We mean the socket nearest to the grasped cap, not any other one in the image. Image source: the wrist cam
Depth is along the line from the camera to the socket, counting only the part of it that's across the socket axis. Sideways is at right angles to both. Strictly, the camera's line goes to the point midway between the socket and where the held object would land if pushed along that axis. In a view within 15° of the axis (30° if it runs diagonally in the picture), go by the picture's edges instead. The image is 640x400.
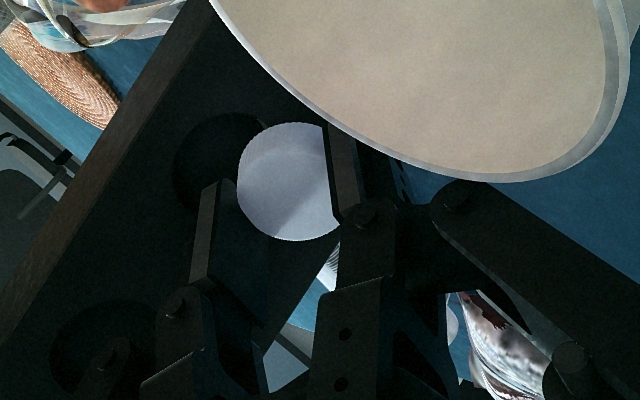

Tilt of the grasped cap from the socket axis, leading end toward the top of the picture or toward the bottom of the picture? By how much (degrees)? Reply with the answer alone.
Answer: 28° up
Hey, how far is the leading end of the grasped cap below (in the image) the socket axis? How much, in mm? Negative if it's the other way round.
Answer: -11.2
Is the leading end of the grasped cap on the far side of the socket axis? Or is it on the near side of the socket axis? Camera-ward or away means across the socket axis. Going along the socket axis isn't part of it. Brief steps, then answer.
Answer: Leading end at [296, 171], socket at [228, 169]
Gap along the axis ≈ 18.3 mm
Pushed straight in, it lands at [267, 151]
Its miss has a component of 20.6 px to the far side
Scale that way ≈ 2.95 px/mm
Offset = 20.6 / 2.95 = 7.0 mm
Answer: far side
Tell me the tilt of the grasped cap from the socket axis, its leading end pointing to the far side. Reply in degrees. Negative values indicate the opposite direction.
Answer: 12
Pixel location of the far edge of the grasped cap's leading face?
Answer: [332, 206]
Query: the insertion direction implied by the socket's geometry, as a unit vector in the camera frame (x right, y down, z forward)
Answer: [-0.49, -0.36, 0.79]
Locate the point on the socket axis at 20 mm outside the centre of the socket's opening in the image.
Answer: [256, 193]
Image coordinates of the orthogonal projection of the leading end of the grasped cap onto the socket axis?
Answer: [254, 191]
